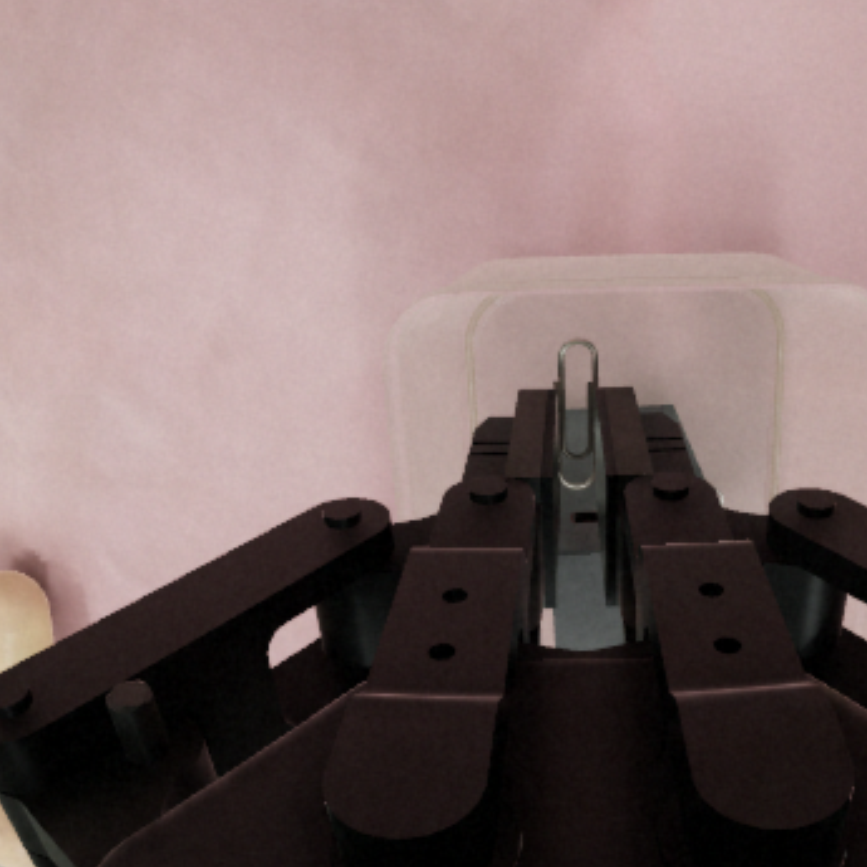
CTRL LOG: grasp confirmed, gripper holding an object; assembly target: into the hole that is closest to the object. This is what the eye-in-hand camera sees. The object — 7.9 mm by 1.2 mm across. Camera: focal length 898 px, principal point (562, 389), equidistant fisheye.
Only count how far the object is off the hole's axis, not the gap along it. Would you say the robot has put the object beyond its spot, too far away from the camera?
No

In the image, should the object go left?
No

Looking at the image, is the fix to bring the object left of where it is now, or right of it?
The fix is to bring it right.

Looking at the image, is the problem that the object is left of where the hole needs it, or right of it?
It's left of it.
